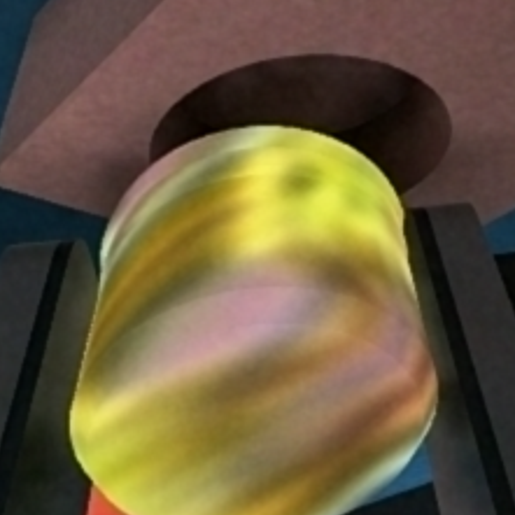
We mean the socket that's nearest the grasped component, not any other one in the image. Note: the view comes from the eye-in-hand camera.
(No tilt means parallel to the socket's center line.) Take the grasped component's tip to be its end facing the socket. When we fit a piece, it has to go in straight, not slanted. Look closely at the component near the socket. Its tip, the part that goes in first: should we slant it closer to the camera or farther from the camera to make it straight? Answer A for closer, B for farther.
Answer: A

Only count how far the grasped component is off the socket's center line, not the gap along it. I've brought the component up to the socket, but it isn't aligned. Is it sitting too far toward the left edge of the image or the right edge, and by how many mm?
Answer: The left edge, 5.9 mm

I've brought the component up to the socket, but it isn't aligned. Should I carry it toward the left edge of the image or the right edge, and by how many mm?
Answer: The right edge, 5.9 mm

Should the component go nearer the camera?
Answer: Yes

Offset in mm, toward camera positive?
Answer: -5.5 mm
